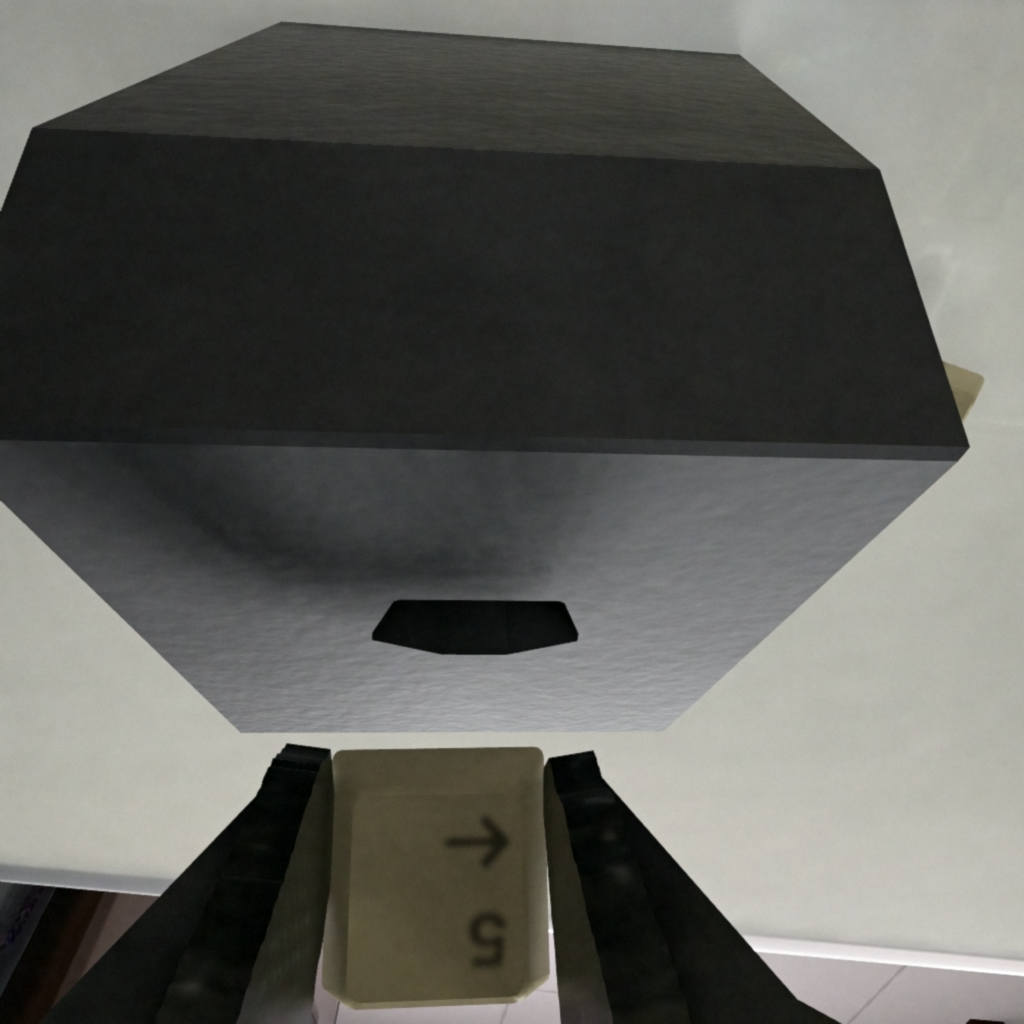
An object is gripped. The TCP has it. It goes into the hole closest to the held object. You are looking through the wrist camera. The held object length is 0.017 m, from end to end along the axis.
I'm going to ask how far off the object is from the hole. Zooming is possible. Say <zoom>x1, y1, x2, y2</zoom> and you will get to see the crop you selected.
<zoom>160, 454, 730, 1024</zoom>
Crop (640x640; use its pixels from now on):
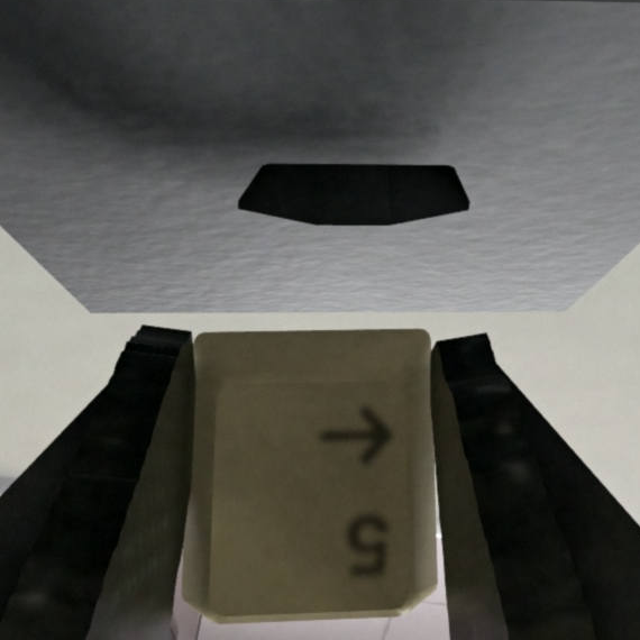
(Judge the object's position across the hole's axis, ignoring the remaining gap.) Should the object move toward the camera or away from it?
away
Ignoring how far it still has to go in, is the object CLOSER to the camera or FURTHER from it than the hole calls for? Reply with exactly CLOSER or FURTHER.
CLOSER
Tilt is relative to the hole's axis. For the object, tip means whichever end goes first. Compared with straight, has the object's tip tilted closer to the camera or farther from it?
Closer to the camera.
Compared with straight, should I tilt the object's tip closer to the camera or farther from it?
Farther from the camera.
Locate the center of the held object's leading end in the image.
(313, 328)
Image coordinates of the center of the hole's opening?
(355, 197)
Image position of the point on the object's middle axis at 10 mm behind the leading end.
(311, 485)
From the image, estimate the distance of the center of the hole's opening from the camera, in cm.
7.1 cm
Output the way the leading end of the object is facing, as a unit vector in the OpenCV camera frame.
[-0.02, -0.95, 0.32]
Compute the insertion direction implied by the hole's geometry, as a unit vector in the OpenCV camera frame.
[-0.02, -0.89, 0.46]
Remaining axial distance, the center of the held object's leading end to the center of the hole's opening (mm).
10 mm
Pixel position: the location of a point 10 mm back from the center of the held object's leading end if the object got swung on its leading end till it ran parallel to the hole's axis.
(309, 485)
